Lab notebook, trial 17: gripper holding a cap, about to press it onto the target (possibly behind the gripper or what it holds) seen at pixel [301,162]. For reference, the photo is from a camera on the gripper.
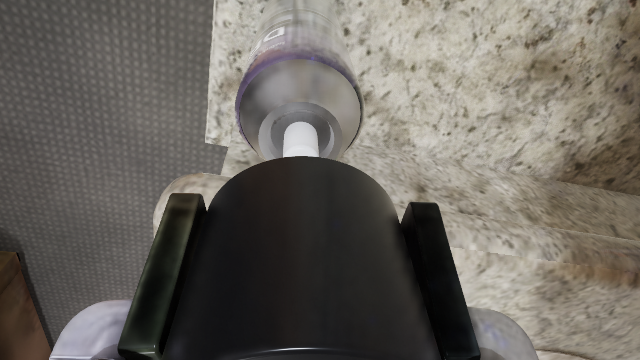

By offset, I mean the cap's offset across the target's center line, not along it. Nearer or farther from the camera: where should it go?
nearer

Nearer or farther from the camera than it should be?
farther
